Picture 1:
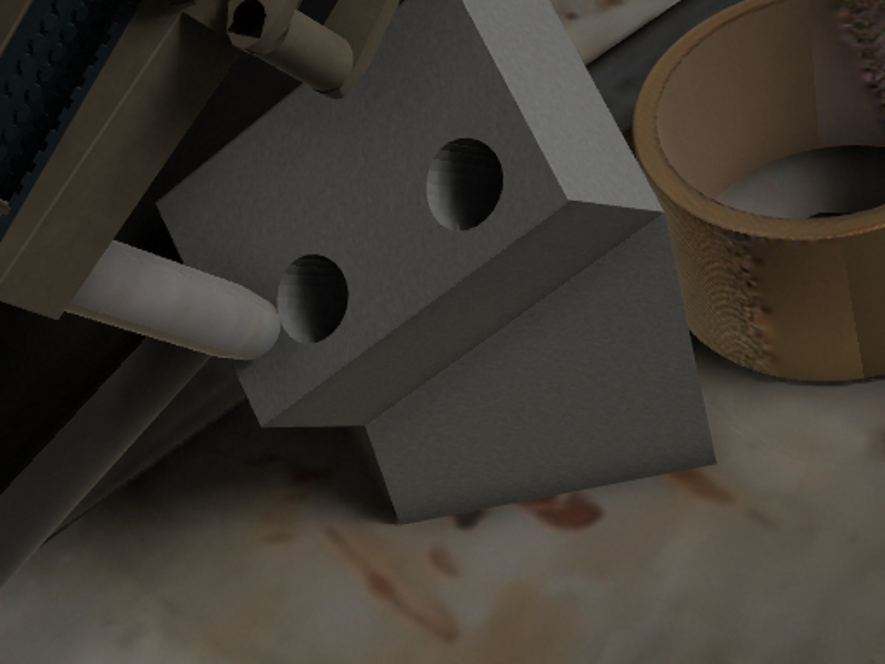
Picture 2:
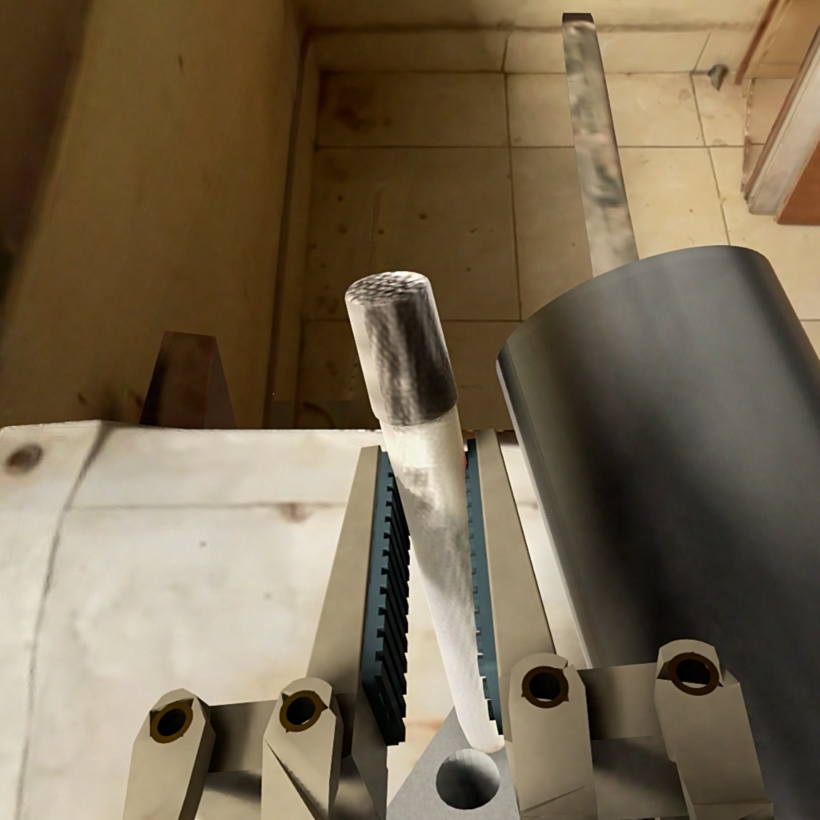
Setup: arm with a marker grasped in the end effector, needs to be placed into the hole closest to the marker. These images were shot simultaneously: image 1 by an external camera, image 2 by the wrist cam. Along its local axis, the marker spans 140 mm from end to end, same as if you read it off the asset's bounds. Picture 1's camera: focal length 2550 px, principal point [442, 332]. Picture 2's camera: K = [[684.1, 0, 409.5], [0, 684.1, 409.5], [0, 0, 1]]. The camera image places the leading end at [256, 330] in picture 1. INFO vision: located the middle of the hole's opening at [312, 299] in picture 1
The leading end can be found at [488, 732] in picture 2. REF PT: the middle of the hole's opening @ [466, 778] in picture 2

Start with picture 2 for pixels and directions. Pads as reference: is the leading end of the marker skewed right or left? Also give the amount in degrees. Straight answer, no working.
0°
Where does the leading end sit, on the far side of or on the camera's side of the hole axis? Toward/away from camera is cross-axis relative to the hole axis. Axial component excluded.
far side
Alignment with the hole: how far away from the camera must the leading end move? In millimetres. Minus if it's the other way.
-10.2
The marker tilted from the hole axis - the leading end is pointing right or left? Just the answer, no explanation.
right
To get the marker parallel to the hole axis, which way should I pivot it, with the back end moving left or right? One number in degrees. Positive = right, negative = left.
2
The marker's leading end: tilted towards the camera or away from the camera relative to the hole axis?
away
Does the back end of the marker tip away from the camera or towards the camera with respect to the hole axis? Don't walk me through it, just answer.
towards
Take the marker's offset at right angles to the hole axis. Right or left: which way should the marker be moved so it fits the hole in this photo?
left
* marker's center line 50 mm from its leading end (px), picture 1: [120, 288]
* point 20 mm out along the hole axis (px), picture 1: [253, 296]
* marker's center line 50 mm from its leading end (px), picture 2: [462, 618]
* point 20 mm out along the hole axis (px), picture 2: [457, 725]
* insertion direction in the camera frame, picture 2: [0.16, 0.90, 0.40]
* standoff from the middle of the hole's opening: 3.8 mm
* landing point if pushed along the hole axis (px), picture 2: [489, 742]
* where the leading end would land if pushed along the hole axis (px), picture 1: [267, 330]
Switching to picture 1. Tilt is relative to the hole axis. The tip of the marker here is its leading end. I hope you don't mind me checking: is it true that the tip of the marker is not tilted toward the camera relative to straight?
Yes
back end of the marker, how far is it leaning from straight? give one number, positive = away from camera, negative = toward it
-6°
